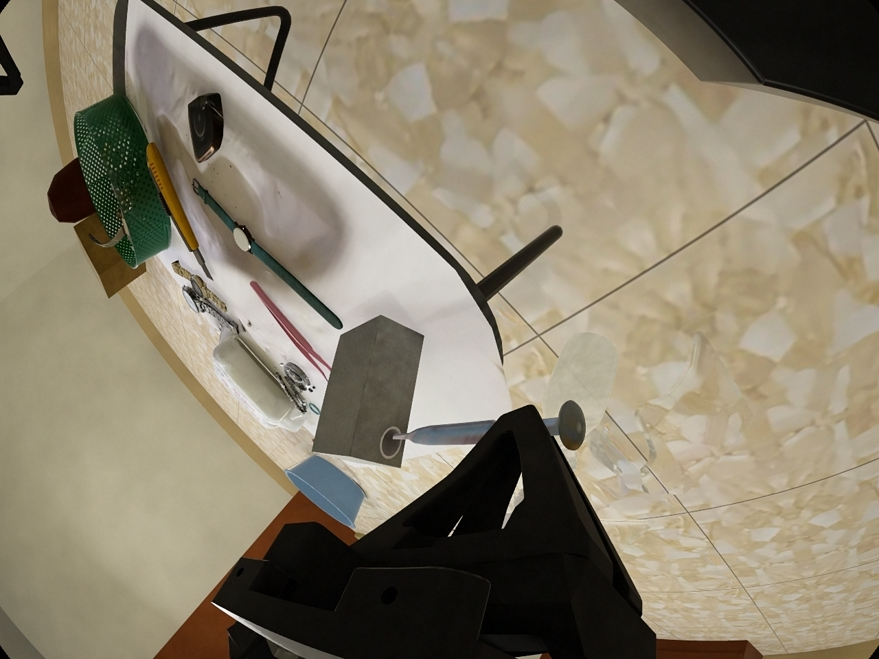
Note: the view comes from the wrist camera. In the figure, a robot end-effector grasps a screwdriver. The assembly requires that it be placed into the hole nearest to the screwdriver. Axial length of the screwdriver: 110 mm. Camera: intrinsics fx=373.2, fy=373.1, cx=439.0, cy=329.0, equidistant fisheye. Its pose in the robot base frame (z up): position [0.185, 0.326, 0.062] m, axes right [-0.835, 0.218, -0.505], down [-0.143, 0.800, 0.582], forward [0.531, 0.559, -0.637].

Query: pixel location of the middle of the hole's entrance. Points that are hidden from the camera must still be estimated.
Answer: (391, 442)
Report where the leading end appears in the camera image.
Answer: (393, 436)
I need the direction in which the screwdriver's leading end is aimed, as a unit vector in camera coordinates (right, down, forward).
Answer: [-0.63, 0.24, 0.74]
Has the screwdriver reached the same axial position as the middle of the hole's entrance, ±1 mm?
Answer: Yes
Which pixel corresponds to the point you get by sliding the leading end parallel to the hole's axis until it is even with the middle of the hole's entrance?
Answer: (393, 436)
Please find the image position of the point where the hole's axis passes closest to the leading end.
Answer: (391, 442)
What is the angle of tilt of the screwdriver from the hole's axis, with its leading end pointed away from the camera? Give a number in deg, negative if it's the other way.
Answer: 1
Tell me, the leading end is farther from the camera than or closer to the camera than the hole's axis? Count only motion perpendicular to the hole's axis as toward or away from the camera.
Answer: Farther
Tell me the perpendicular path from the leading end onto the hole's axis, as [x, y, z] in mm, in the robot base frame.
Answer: [-0.5, 1.0, 3.4]
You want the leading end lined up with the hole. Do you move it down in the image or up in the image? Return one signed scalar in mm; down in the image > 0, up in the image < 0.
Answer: 3
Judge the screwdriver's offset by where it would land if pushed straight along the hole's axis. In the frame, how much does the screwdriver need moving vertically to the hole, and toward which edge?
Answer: 3 mm, toward the bottom edge
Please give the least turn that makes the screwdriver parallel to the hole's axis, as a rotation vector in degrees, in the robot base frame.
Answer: [0, -1, -1]
